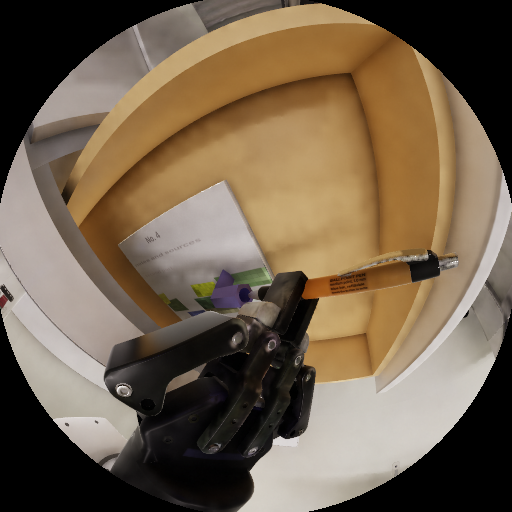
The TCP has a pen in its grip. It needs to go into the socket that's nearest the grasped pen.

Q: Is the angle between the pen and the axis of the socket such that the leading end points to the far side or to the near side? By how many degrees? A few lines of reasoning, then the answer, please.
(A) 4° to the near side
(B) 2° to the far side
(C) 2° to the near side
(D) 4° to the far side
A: If it were straight, the pen would be seen about 42° from end-on
It's seen about 38° from end-on
Its back end leans 42 - 38 = 4° to the near side, so its leading end points to the far side
Final answer: D
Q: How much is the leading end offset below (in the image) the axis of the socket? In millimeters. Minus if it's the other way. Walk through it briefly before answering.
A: Leading end at [249, 295], socket at [245, 295]
Gap along the axis ≈ 9.1 mm
Pushed straight in, it lands at [242, 296]
Its miss has a component of 0.6 px toward the bottom of the picture
Scale that way ≈ 1.17 px/mm
Offset = 0.6 / 1.17 = 0.5 mm
Final answer: 0.5
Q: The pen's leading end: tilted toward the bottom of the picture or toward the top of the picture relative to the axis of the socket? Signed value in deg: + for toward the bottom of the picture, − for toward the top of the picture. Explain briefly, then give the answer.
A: Leading end at [249, 295]
50 mm back along its center line: [300, 290]
If it were straight, that would be at [302, 287]
The difference has a component of 1.9 px toward the bottom of the picture
At about 1.61 px/mm, that's 1.9 / 1.61 = 1.2 mm
Its back end leans asin(1.2 / 50) = 1° that way, so its leading end points toward the top of the picture
Final answer: -1
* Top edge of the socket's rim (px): [244, 287]
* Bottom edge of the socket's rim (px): [246, 302]
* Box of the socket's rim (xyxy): [239, 287, 250, 302]
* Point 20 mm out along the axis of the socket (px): [261, 293]
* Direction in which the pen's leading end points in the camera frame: [-0.64, 0.22, 0.74]
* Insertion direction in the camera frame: [-0.68, 0.24, 0.69]
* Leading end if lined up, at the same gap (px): [252, 294]
